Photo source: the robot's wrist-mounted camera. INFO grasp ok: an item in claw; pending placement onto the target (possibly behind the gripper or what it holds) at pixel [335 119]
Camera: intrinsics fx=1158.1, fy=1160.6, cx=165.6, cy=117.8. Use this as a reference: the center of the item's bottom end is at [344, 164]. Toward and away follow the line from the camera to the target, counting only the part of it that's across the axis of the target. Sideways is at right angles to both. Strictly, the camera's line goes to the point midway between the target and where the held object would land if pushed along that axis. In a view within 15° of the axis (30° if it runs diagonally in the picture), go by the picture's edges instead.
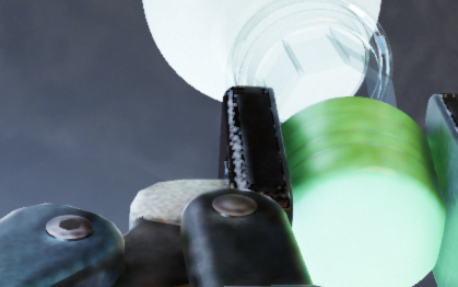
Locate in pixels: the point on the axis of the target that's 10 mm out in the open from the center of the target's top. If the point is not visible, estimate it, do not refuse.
[350, 146]
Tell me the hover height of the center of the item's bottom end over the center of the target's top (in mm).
3.2
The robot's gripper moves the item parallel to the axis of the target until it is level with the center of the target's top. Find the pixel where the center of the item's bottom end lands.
[339, 155]
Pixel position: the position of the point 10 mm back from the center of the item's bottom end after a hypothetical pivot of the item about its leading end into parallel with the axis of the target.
[360, 193]
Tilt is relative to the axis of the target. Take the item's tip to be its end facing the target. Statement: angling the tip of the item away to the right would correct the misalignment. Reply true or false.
false
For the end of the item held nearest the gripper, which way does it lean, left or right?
left
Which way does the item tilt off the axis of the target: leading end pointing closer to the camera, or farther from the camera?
Closer
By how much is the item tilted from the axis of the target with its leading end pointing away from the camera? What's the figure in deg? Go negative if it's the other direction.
-7
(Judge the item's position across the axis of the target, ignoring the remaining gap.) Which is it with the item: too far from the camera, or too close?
Too far from the camera, 5.8 mm.
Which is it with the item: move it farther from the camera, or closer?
Move it closer to the camera, 5.8 mm.
